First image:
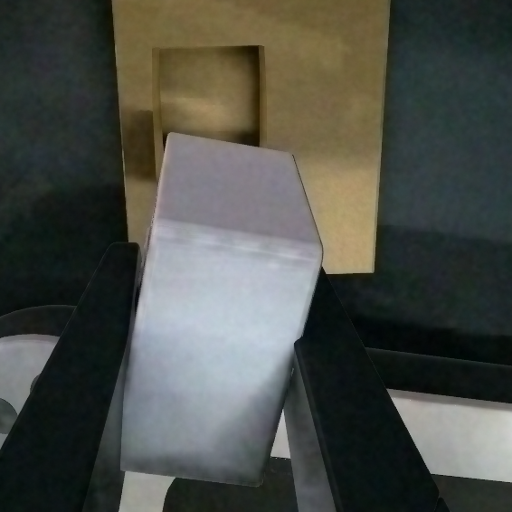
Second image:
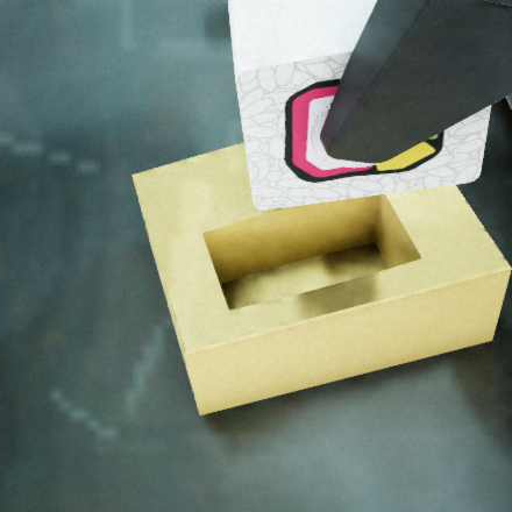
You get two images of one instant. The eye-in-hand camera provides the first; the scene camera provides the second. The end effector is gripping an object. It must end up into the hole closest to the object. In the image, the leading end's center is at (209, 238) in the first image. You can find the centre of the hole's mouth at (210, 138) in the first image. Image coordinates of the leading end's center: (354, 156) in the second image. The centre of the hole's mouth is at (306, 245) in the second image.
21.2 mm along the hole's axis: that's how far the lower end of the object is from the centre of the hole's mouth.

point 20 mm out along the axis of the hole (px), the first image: (210, 186)
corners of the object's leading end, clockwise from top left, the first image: (168, 128), (292, 149), (246, 337), (132, 321)
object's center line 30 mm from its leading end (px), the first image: (210, 364)
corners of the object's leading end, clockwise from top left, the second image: (246, 134), (452, 101), (479, 182), (254, 212)
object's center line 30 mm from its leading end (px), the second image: (353, 11)
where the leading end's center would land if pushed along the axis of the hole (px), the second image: (352, 234)
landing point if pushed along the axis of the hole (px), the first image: (209, 181)
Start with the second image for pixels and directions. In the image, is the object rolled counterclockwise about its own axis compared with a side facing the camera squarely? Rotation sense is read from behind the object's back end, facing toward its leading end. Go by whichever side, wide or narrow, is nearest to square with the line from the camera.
yes
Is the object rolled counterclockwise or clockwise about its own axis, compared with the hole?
clockwise
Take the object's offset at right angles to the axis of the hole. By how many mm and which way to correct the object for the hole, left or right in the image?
9 mm left
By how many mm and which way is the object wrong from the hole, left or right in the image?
9 mm right
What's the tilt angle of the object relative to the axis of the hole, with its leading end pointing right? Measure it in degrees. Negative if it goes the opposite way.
1
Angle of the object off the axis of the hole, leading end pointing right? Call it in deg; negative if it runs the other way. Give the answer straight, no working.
1
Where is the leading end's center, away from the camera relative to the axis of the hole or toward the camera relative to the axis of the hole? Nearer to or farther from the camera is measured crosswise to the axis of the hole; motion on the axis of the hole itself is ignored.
away
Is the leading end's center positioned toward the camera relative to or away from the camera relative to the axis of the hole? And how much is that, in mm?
away, 3 mm
